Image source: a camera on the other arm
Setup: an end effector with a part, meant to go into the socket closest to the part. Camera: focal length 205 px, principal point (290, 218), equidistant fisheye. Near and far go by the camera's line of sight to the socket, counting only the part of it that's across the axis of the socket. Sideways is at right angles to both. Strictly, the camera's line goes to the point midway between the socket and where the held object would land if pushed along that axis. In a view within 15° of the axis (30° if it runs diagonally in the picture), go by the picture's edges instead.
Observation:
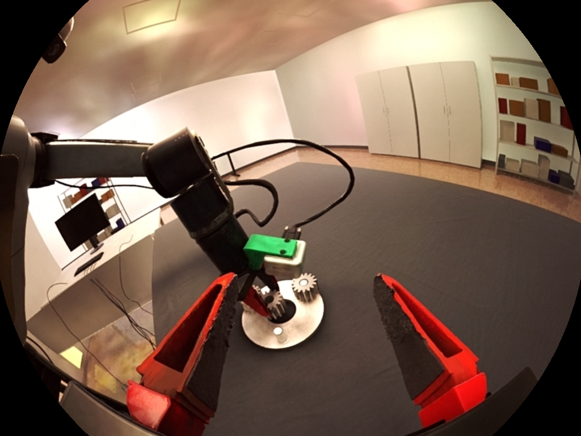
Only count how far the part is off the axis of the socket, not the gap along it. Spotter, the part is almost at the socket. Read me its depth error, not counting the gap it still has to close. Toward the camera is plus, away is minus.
-3.8 mm
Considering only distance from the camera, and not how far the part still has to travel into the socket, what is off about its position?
It is too far from the camera
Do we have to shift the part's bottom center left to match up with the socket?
no
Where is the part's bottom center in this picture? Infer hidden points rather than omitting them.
(274, 308)
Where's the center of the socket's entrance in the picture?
(281, 310)
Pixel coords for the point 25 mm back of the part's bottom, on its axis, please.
(269, 299)
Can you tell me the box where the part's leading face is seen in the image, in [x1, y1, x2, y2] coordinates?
[261, 298, 287, 319]
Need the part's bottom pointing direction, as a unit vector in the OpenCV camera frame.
[0.25, 0.84, 0.47]
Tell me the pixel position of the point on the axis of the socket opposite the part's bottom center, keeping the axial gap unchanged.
(279, 308)
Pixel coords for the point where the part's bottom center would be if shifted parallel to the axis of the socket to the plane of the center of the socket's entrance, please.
(275, 311)
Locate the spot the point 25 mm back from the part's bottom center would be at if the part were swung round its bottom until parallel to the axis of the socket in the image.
(269, 299)
